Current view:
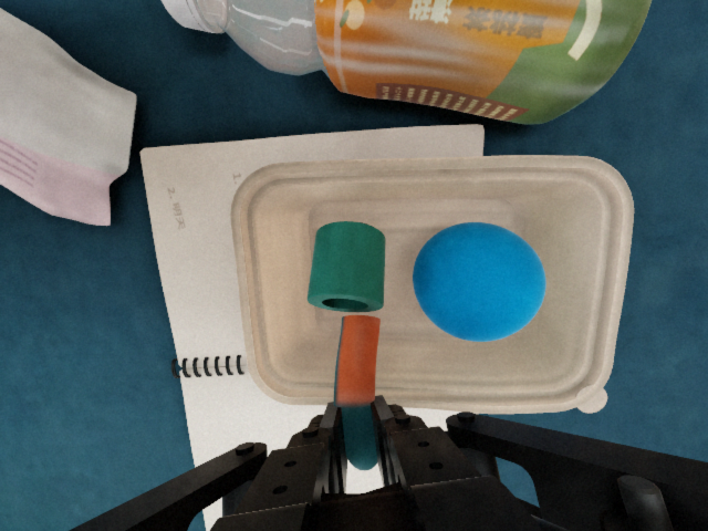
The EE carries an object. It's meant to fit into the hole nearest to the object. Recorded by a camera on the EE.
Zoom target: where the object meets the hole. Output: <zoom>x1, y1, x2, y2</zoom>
<zoom>220, 240, 480, 500</zoom>
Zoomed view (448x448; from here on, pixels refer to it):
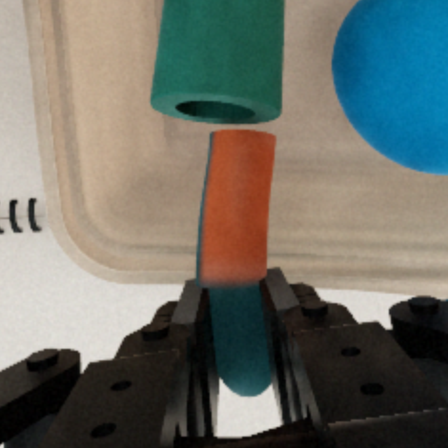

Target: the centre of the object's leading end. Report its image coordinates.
[243, 134]

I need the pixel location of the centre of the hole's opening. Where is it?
[215, 111]

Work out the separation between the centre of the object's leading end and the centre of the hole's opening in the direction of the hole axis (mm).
3.3 mm

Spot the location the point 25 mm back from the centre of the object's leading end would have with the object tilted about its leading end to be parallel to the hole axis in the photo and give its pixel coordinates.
[237, 229]

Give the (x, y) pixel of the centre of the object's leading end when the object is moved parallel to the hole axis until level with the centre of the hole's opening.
[243, 123]

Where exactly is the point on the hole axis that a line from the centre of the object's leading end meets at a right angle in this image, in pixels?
[214, 123]

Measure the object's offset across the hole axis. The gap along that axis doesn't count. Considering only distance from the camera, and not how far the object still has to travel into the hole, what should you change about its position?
Move it closer to the camera

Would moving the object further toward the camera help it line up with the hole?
Yes
